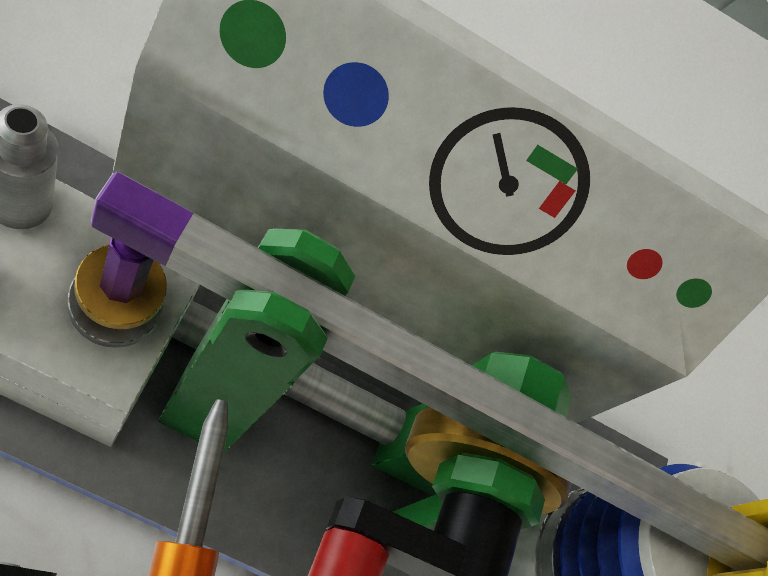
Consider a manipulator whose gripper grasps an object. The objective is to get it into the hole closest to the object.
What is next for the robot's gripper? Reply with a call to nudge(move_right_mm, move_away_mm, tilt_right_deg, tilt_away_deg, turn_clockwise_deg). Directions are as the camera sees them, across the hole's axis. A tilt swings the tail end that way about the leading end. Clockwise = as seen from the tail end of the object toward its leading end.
nudge(3.3, -8.9, -14, -6, 0)
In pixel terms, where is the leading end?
(221, 401)
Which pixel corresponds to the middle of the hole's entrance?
(265, 344)
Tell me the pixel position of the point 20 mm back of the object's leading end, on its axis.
(202, 486)
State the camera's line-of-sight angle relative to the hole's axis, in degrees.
67
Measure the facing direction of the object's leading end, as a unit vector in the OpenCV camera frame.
[0.15, -0.92, 0.37]
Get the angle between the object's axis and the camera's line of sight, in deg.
78
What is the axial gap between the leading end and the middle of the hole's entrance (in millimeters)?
13.9
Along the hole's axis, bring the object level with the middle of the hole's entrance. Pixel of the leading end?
(246, 351)
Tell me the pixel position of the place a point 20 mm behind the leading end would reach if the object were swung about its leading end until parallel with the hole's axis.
(182, 478)
